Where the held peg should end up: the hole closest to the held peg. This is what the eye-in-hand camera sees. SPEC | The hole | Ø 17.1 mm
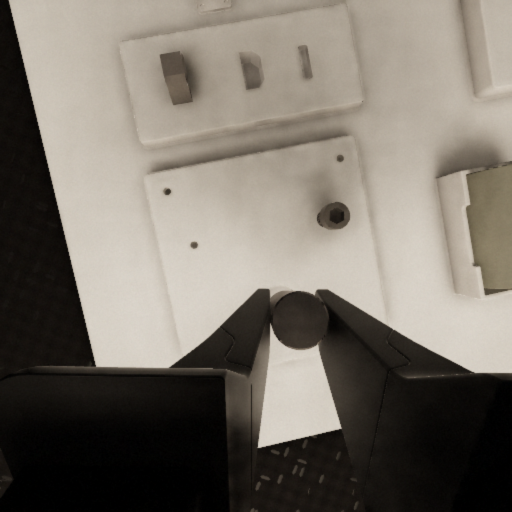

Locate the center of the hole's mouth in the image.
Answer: [279, 300]
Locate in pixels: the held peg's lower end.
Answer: [285, 309]
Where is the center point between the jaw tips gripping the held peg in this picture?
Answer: [287, 303]
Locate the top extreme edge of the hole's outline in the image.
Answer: [279, 284]
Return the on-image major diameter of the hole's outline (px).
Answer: 33 px
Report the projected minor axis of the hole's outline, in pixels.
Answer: 32 px
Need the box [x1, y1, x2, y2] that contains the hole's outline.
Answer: [263, 284, 296, 317]
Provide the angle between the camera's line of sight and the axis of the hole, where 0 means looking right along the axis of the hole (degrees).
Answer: 13°
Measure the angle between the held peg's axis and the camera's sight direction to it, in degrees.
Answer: 6°
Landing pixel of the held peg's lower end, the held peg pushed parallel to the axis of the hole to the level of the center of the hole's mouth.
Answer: [277, 296]
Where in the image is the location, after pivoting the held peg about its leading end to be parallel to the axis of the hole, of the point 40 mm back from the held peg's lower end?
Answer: [305, 338]
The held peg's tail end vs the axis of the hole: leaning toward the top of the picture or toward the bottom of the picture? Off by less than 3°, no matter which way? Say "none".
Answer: up
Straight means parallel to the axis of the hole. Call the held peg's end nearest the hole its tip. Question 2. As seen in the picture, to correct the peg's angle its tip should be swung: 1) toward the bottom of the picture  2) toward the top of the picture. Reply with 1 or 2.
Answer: 2
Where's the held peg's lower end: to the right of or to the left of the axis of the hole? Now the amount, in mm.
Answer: left, 1.5 mm
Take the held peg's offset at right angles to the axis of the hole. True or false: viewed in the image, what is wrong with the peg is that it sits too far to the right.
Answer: False
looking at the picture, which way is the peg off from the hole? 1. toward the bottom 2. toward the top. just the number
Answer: 2
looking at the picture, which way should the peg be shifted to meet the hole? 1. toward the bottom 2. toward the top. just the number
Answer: 1
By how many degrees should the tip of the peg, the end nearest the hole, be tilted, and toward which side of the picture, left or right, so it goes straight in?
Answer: 4° to the left
